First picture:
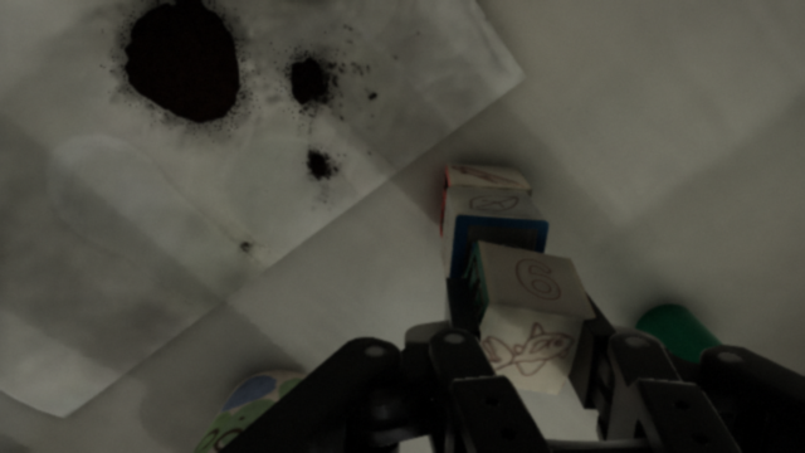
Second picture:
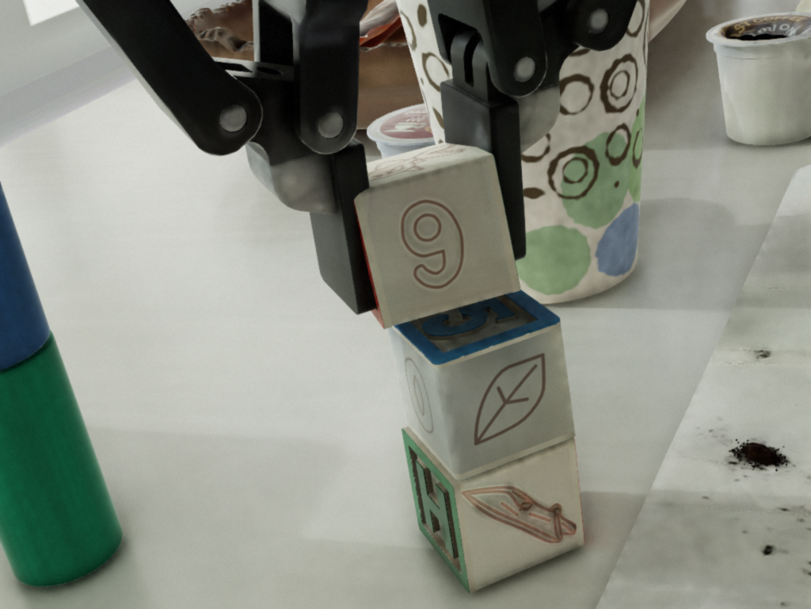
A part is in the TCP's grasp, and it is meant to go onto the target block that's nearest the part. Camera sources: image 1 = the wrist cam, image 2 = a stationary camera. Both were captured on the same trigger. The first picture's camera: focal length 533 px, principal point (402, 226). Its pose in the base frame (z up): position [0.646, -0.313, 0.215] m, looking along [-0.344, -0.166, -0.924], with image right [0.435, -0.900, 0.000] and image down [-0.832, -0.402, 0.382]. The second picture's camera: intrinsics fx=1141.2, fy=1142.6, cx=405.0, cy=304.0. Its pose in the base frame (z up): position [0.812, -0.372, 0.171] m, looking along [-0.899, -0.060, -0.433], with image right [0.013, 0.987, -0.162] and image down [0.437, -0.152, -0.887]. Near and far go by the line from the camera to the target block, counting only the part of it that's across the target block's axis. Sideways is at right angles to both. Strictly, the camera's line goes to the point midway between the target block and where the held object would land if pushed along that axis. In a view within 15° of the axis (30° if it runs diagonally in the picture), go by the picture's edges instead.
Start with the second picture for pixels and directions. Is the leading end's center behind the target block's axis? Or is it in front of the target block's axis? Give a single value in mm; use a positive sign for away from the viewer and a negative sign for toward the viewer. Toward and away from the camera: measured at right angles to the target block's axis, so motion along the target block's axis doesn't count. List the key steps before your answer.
The second picture: leading end at (436, 293), target block at (469, 315)
The first picture: leading end at (508, 285), target block at (497, 259)
Let g be the gap along the axis, d the offset away from the second picture's camera, and s the offset to the right in the second picture
s ≈ -6.2 mm
In the second picture it looks 5.8 mm out along the axis: 0.89 g + 0.45 d + 0.01 s = 5.8
In the first picture it looks 0.6 mm across the axis (right is positive): -0.73 d - 0.69 s = 0.6
Solving: g = 4.0 mm, d = 5.0 mm
=> 5.0

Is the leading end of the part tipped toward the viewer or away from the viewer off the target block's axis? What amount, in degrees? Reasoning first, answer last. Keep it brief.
If it were straight, the part would be seen about 65° from end-on
It's seen about 73° from end-on
Its rear end leans 73 - 65 = 8° away from the viewer, so its leading end points toward the viewer
=> Toward, 8°

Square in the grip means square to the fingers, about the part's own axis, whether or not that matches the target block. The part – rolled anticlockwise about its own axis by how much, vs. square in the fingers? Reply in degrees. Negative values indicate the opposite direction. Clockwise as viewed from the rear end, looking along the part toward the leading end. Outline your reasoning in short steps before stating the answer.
Across its leading end, its midline runs from (371, 312) to (501, 275)
Square in the fingers, that would run from (375, 315) to (495, 273)
So it's rolled about 12° clockwise
=> -12

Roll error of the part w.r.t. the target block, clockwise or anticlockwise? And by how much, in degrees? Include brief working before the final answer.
Across its leading end, its midline runs from (371, 312) to (501, 275)
Matched to the target block, that would run from (374, 314) to (497, 273)
So it's rolled about 8° clockwise
=> Clockwise, 8°

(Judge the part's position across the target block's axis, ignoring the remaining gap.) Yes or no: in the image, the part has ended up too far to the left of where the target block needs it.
Yes

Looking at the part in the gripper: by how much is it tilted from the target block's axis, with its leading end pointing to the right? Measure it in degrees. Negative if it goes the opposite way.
3
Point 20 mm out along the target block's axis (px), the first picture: (508, 290)
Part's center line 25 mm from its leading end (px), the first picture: (522, 340)
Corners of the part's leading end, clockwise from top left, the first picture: (477, 238), (569, 257), (537, 327), (451, 311)
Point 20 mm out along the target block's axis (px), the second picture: (456, 231)
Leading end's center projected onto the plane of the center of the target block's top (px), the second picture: (439, 309)
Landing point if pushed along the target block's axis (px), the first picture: (506, 279)

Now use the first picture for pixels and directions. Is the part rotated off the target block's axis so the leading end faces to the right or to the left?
Right

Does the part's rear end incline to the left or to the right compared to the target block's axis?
Left

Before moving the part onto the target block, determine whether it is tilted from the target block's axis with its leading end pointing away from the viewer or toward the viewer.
Toward

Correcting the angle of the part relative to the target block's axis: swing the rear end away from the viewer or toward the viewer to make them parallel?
Toward
